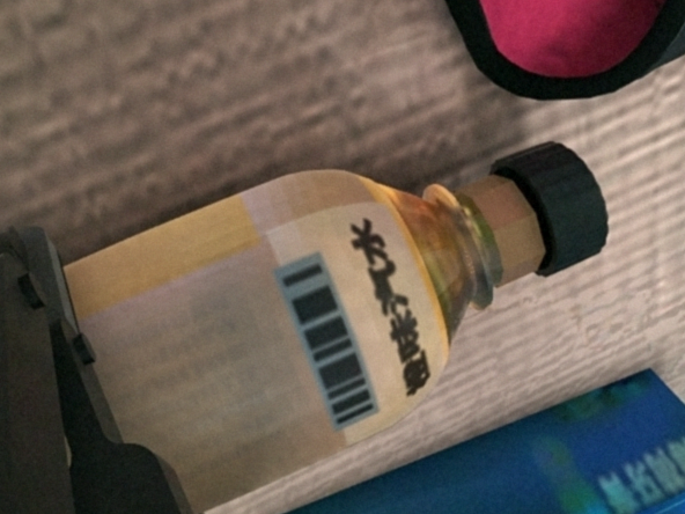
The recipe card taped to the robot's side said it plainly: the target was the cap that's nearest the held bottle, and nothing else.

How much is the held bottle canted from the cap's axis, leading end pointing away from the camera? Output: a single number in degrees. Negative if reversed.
1

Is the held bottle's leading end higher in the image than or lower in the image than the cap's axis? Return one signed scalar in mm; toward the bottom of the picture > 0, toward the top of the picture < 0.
0.4

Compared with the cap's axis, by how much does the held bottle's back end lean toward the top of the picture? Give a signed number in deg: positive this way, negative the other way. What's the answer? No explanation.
-1

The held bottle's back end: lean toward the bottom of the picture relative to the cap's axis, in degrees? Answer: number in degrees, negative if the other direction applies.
1

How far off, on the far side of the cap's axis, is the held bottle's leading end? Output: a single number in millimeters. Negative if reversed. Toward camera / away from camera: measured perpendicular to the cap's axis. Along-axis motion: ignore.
2.4

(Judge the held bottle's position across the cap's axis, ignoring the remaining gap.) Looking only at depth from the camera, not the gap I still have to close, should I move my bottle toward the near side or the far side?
Toward the near side.

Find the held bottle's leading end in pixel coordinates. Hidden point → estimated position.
(514, 221)

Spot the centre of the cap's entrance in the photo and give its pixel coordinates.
(520, 217)

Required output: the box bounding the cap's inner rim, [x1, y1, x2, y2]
[492, 165, 551, 270]

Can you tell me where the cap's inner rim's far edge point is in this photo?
(501, 225)

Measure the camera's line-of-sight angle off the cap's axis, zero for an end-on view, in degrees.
68°

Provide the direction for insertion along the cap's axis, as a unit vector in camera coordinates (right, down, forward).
[0.92, -0.35, 0.19]

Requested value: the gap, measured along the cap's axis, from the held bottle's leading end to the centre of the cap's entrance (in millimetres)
0.8 mm

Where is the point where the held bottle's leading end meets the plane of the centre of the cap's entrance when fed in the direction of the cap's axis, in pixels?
(517, 220)

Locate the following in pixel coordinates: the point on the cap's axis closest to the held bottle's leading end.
(517, 219)
